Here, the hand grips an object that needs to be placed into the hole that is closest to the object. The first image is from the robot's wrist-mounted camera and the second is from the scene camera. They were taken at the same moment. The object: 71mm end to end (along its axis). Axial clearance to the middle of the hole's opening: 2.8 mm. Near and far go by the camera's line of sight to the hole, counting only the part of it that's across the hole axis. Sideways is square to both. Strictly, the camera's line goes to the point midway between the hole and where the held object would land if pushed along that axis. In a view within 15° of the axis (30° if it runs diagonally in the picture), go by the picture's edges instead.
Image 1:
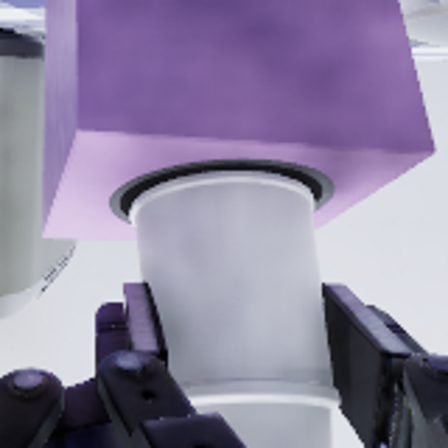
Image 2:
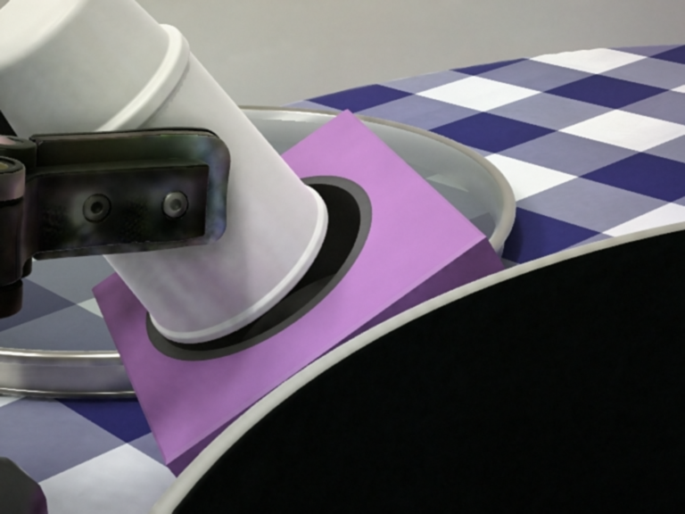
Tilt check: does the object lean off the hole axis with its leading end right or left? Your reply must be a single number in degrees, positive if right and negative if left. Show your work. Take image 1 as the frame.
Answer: Leading end at (219, 208)
50 mm back along its center line: (242, 413)
If it were straight, that would be at (239, 414)
The difference has a component of 2.9 px right
At about 4.58 px/mm, that's 2.9 / 4.58 = 0.6 mm
Its back end leans asin(0.6 / 50) = 1° that way, so its leading end points left
Answer: -1

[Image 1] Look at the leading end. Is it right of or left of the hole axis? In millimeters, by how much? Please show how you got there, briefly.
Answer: Leading end at (219, 208), hole at (218, 201)
Gap along the axis ≈ 2.8 mm
Pushed straight in, it lands at (218, 197)
Its miss has a component of 0.6 px right
Scale that way ≈ 3.92 px/mm
Offset = 0.6 / 3.92 = 0.2 mm
Answer: Right, 0.2 mm

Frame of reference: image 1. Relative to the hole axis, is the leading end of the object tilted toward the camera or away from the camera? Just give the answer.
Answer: Away

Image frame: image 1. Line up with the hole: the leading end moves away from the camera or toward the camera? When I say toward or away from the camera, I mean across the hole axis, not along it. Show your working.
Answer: Image 1: leading end at (219, 208), hole at (218, 201)
Image 2: leading end at (239, 263), hole at (256, 263)
Let g be the gap along the axis, d the offset away from image 1's camera, and s the offset to the right in image 1
s ≈ 0.1 mm
In image 1 it looks 1.6 mm out along the axis: 0.94 g + 0.34 d = 1.6
In image 2 it looks -2.8 mm across the axis (right is positive): 0.93 d - 0.36 s = -2.8
Solving: g = 2.8 mm, d = -3.0 mm
Answer: Away
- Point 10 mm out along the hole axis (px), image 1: (221, 238)
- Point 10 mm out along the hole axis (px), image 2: (231, 229)
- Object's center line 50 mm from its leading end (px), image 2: (94, 89)
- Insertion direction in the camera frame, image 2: [0.48, 0.72, 0.50]
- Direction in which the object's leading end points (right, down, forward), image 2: [0.52, 0.68, 0.51]
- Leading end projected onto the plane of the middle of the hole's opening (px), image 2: (246, 273)

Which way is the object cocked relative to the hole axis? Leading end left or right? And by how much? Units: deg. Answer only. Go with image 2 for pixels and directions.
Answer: Right, 3°

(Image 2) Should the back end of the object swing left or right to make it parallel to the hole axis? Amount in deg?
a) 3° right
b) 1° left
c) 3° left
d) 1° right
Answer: a
